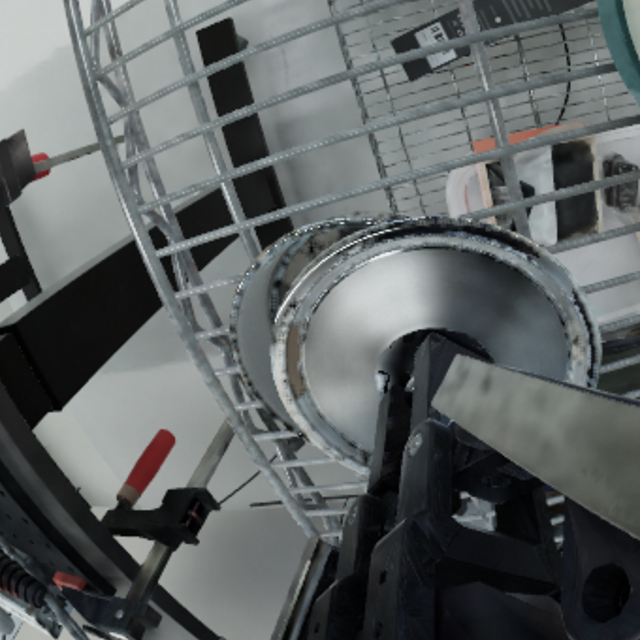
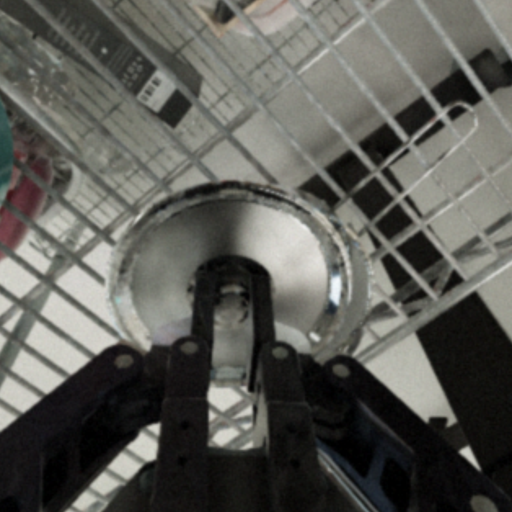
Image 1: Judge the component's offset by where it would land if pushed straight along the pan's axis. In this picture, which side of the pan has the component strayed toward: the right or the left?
It has strayed toward the right.

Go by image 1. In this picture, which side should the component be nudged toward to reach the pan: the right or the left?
It should be nudged toward the left.

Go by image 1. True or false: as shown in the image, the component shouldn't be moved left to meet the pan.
False

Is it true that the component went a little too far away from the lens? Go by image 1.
No
